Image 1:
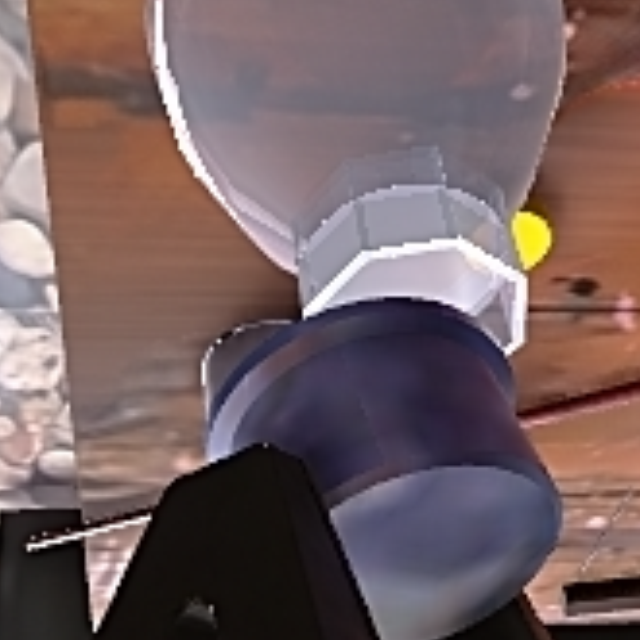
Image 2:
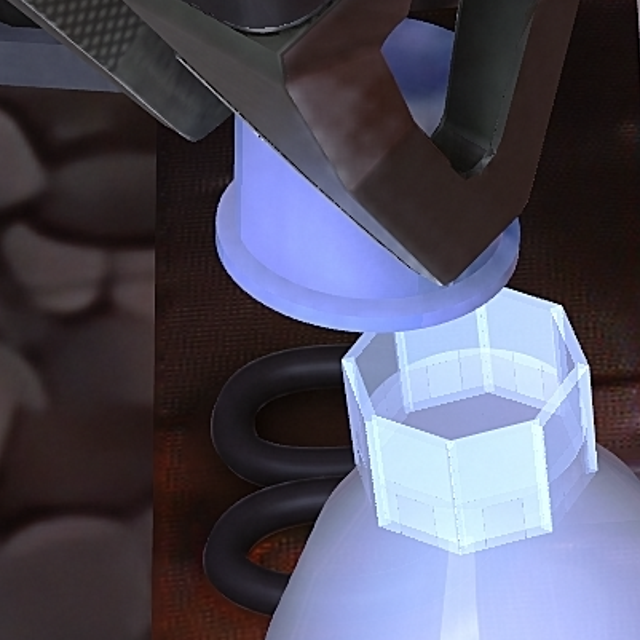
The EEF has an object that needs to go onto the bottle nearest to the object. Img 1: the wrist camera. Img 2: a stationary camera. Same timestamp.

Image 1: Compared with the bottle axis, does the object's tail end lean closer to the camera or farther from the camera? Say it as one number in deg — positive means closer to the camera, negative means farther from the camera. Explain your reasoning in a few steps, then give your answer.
If it were straight, the object would be seen about 50° from end-on
It's seen about 48° from end-on
Its tail end leans 50 - 48 = 2° closer to the camera, so its leading end points farther from the camera
Answer: 2
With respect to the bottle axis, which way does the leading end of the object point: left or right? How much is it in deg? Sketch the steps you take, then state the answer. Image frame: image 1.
Leading end at (359, 420)
20 mm back along its center line: (416, 567)
If it were straight, that would be at (383, 579)
The difference has a component of 34.6 px right
At about 10.58 px/mm, that's 34.6 / 10.58 = 3.3 mm
Its tail end leans asin(3.3 / 20) = 9° that way, so its leading end points left
Answer: left, 9°
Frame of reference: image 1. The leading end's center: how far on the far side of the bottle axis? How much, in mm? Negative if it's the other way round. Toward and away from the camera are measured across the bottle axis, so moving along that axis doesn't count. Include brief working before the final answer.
Image 1: leading end at (359, 420), bottle at (416, 327)
Image 2: leading end at (367, 239), bottle at (465, 363)
Let g be the gap along the axis, d the offset away from image 1's camera, and s the offset to the right in image 1
s ≈ -8.0 mm
In image 1 it looks 8.3 mm out along the axis: 0.72 g + 0.7 d + 0.03 s = 8.3
In image 2 it looks 14.5 mm out along the axis: 0.73 g - 0.66 d + 0.17 s = 14.5
Solving: g = 17.0 mm, d = -5.3 mm
Answer: -5.3
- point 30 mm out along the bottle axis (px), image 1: (459, 535)
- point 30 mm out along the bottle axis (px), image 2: (442, 156)
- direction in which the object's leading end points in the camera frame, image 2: [-0.07, 0.81, 0.59]
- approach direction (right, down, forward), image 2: [0.07, 0.76, 0.65]
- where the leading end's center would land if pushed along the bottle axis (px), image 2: (382, 353)
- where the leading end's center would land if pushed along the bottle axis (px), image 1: (342, 308)
